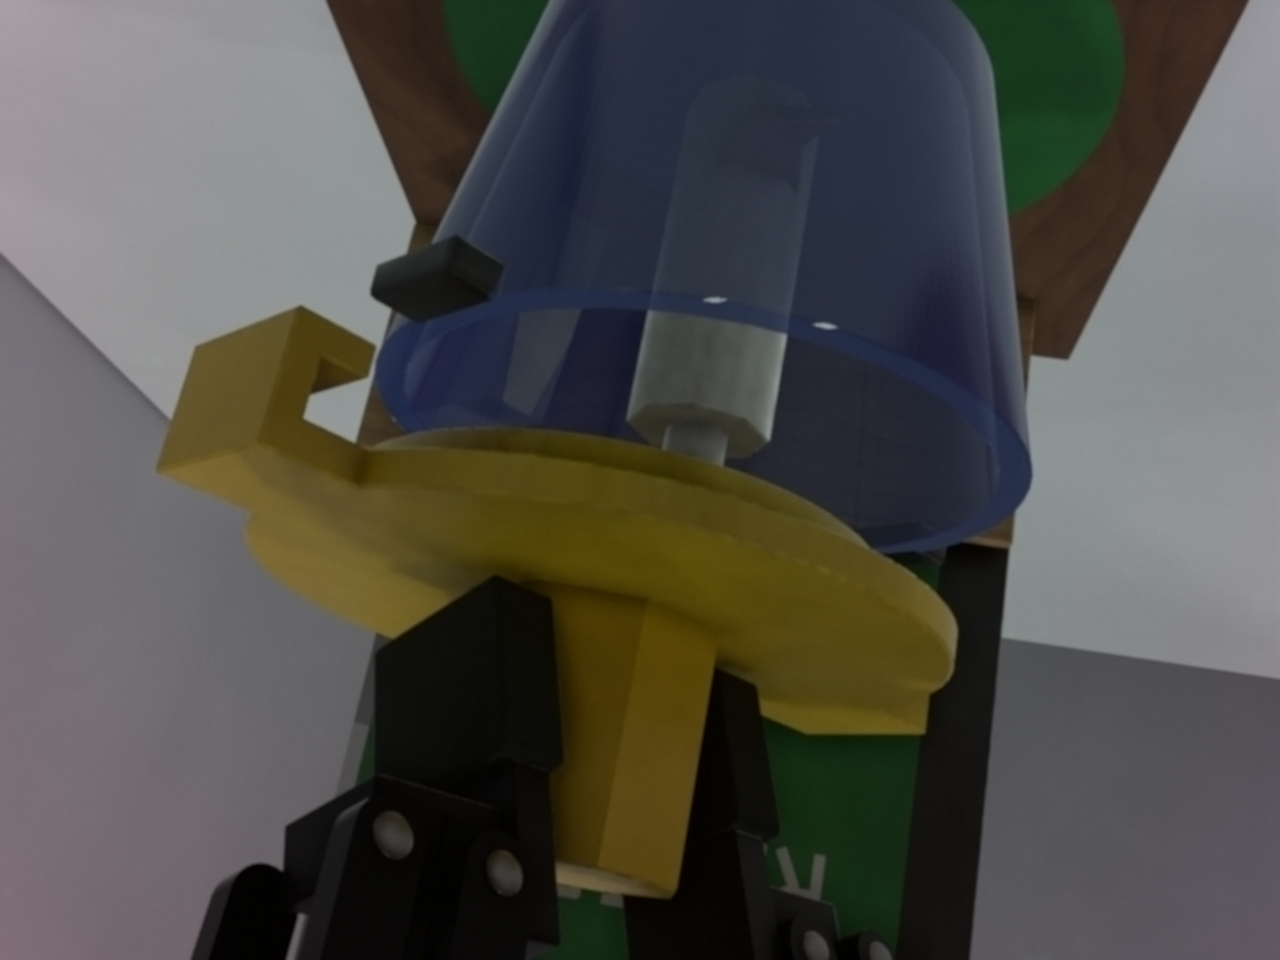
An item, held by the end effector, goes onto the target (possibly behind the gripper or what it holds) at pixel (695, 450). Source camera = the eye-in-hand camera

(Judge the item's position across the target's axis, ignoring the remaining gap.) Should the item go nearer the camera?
No

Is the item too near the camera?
Yes

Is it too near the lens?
Yes

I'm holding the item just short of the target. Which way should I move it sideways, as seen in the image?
Right.

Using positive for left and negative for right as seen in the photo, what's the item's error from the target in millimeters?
+6.7 mm

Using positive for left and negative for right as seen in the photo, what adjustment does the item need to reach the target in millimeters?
-6.7 mm
